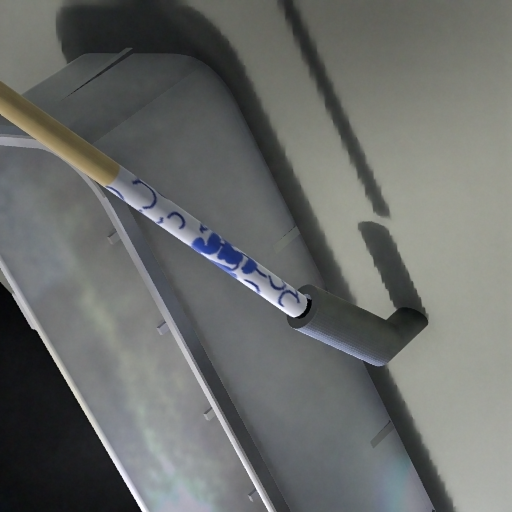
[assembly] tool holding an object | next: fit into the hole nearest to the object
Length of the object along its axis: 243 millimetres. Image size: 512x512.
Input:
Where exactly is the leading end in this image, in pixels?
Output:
[299, 307]
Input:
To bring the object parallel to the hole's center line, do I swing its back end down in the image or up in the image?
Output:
Down
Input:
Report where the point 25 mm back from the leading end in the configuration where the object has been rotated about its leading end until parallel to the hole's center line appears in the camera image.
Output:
[235, 277]
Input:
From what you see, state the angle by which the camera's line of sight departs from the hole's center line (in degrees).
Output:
53
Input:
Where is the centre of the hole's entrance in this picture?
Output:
[302, 306]
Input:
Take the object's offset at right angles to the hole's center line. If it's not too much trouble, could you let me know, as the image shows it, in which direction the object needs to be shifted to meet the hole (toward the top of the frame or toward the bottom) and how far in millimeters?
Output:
Toward the top of the frame, 1 mm
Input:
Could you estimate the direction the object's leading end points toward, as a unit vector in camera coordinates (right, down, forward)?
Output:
[0.68, 0.48, 0.55]
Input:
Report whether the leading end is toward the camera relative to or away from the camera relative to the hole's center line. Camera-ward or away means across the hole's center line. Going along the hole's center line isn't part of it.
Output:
Toward
